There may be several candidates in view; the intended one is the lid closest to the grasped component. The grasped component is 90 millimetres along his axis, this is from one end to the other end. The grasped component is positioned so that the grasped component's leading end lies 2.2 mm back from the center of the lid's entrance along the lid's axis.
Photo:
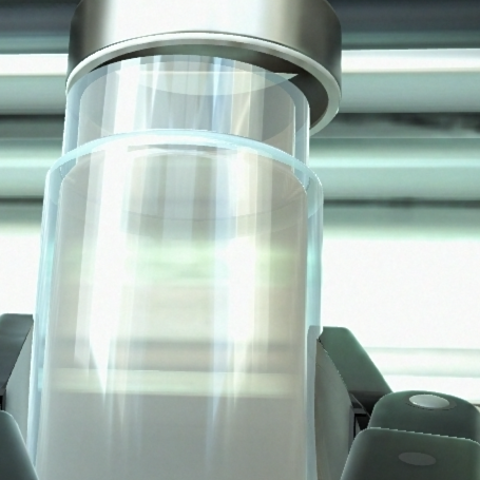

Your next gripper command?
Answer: Move the grasped component 2.3 mm to the right and 2.1 mm further from the camera. Then slide it straight in.
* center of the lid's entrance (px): (201, 103)
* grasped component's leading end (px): (187, 109)
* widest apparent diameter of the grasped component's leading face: 242 px
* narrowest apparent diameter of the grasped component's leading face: 102 px
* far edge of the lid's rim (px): (199, 152)
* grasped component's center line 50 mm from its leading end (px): (173, 424)
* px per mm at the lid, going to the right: 6.2
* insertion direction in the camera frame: [0.06, -0.94, 0.33]
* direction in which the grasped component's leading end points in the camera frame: [0.06, -0.94, 0.33]
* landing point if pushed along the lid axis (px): (187, 97)
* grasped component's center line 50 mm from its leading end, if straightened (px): (173, 424)
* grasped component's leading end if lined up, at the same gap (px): (201, 115)
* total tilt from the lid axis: 0.4 degrees
